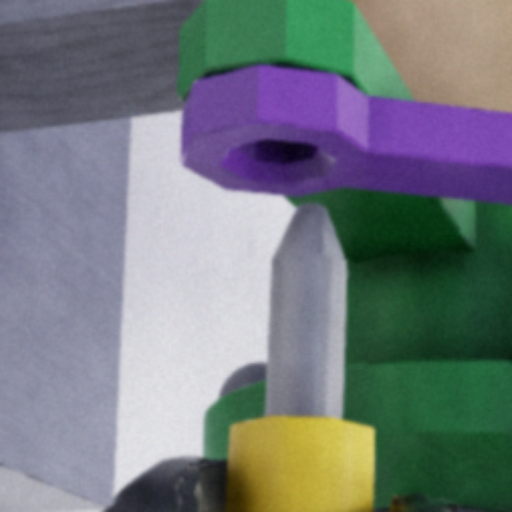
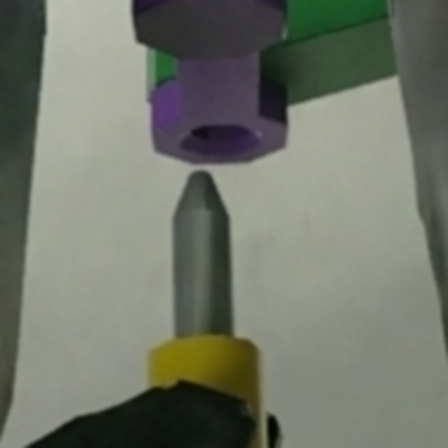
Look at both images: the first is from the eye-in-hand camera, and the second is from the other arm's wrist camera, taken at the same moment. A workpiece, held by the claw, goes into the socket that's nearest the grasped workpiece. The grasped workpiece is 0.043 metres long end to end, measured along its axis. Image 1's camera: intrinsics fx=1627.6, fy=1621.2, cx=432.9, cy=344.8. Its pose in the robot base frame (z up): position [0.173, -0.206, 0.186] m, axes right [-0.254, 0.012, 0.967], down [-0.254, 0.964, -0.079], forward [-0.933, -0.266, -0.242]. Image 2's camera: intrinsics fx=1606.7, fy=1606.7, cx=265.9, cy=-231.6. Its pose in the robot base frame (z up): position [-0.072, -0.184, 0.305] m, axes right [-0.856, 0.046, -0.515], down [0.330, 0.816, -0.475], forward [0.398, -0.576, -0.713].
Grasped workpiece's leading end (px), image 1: (311, 206)
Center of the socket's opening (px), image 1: (278, 161)
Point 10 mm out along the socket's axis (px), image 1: (276, 258)
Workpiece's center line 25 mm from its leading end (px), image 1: (302, 463)
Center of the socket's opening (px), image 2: (220, 139)
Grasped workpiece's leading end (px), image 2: (200, 172)
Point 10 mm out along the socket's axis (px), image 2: (222, 214)
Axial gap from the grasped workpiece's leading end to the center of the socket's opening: 5 mm
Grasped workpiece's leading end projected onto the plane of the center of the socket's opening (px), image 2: (199, 132)
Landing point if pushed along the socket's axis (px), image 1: (312, 154)
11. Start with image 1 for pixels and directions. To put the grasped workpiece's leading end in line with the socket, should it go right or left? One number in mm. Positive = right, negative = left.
-3
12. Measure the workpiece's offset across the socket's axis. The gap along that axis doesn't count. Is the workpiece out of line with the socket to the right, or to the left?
right
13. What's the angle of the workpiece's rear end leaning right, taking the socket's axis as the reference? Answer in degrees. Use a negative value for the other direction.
-1
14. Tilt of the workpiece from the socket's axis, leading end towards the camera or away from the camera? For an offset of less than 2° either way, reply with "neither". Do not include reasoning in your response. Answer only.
neither
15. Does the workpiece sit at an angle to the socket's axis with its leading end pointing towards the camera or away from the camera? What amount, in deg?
0°
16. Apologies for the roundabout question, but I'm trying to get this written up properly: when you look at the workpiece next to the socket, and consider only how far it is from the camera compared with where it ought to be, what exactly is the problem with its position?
It's too close to the camera
